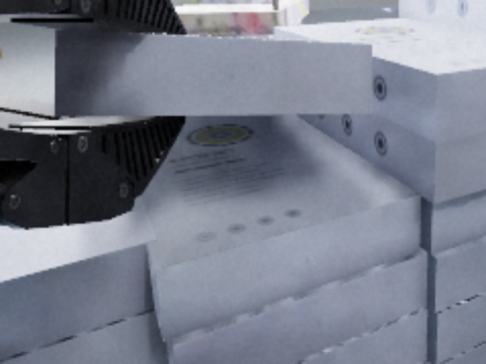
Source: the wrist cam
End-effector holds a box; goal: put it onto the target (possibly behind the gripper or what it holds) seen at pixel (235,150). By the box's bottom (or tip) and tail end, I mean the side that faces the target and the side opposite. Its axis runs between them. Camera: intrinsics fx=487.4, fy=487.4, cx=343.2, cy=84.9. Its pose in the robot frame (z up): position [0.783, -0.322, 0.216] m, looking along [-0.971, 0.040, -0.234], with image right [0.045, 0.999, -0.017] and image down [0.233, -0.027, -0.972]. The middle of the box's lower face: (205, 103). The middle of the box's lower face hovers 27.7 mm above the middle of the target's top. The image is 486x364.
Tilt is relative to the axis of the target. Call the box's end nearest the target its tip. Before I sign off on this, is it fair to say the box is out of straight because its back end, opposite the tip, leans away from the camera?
Yes
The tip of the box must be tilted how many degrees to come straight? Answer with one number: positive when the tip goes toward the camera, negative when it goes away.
-12°
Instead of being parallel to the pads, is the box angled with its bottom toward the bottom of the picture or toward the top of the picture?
down
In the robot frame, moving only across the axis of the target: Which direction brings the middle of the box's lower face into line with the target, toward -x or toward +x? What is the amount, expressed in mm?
Hard to tell from this view: somewhere between 6.0 mm -x and 6.0 mm +x. I'd look again from closer, or from another side.
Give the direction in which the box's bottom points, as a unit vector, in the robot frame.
[0.23, -0.04, -0.97]
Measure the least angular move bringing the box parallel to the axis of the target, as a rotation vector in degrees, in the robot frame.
[2, 13, 0]
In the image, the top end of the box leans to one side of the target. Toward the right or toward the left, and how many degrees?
Toward the right, 5°
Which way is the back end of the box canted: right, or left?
It's canted right.
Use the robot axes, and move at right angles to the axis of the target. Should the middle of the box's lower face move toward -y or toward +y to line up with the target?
+y
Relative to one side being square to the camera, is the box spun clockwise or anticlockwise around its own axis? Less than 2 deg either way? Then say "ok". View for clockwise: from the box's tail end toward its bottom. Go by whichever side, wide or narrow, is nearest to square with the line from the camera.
anticlockwise
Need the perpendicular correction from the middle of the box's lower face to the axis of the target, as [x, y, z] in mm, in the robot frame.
[1.1, 14.5, 0.0]
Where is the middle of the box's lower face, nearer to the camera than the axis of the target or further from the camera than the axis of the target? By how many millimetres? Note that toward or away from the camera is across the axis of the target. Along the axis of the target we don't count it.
Hard to tell from this view: somewhere between 0.0 mm and 14.0 mm further. A closer look or another angle would help.
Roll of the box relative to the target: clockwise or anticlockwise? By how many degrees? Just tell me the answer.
clockwise, 7 deg
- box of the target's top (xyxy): [112, 98, 421, 271]
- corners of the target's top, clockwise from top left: (112, 122), (271, 98), (421, 194), (153, 271)
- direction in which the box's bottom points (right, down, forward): [-0.01, 1.00, 0.01]
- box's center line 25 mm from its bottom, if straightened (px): (202, 58)
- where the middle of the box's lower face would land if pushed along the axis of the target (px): (209, 150)
